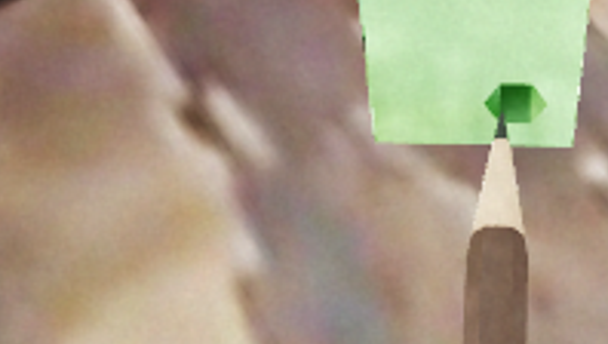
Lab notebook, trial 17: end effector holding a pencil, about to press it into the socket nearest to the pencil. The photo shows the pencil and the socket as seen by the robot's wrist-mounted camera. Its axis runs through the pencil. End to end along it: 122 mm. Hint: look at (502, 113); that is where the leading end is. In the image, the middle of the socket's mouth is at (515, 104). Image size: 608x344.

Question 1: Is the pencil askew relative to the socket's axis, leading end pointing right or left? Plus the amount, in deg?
Right, 1 degree

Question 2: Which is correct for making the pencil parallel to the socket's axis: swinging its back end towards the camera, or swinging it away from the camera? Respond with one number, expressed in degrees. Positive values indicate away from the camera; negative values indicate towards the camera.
-15

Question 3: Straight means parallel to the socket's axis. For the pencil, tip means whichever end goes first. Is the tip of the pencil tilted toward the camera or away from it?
toward

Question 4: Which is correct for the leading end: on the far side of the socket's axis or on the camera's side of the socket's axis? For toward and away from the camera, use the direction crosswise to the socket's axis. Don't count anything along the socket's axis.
Camera's side

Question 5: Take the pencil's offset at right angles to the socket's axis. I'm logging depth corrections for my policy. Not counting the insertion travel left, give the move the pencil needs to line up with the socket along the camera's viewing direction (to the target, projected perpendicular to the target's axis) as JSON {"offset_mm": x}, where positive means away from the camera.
{"offset_mm": 1.8}
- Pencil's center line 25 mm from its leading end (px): (495, 307)
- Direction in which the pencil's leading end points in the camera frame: [0.02, -0.92, 0.40]
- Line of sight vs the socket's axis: 47 degrees
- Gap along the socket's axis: 3.3 mm
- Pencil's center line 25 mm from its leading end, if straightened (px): (500, 283)
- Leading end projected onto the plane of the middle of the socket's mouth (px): (502, 93)
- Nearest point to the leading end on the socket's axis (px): (515, 123)
